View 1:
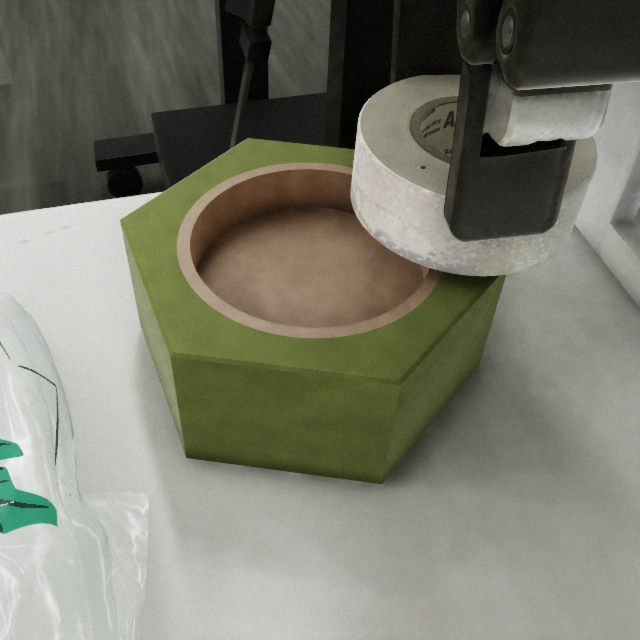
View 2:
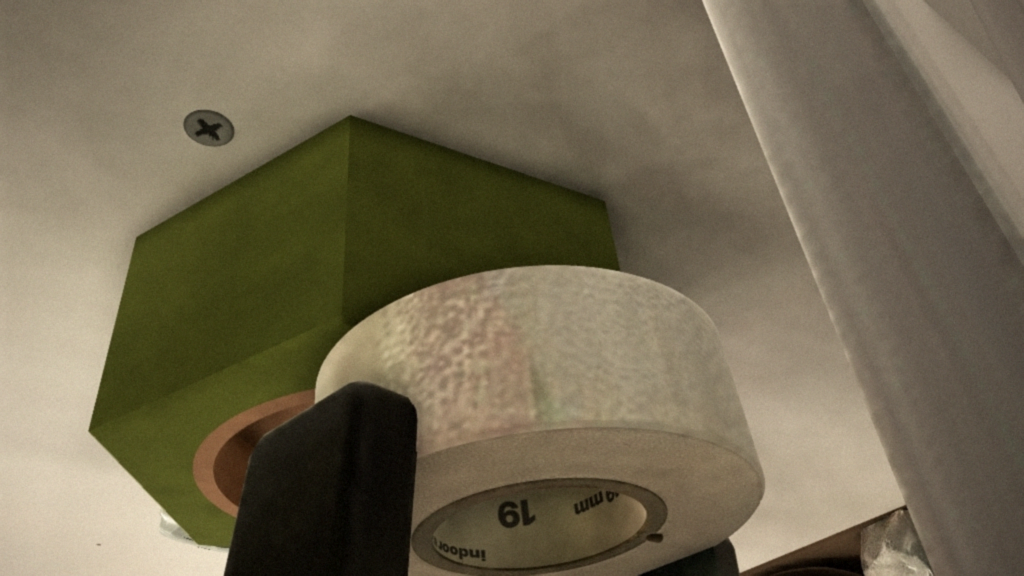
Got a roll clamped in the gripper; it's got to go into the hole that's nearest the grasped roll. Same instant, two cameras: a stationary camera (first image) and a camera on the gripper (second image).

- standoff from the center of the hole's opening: 3 mm
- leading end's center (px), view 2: [521, 390]
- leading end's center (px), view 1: [460, 201]
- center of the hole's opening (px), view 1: [311, 239]
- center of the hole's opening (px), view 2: [392, 476]
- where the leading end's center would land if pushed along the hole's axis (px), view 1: [458, 213]
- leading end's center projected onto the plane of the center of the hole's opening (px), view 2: [519, 368]
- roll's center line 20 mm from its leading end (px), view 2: [540, 533]
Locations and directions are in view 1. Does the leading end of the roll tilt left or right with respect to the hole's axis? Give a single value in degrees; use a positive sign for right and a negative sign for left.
-1
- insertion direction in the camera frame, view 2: [-0.09, -0.80, 0.60]
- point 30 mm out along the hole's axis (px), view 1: [316, 129]
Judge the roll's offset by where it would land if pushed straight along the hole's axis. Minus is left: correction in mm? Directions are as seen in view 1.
-34 mm
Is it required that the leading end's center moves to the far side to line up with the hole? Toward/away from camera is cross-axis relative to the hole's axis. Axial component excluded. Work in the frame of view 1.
no
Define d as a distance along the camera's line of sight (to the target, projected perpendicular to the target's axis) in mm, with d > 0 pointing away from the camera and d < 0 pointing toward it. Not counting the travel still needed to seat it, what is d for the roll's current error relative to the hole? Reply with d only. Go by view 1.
17
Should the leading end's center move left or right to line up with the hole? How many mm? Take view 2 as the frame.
left, 20 mm
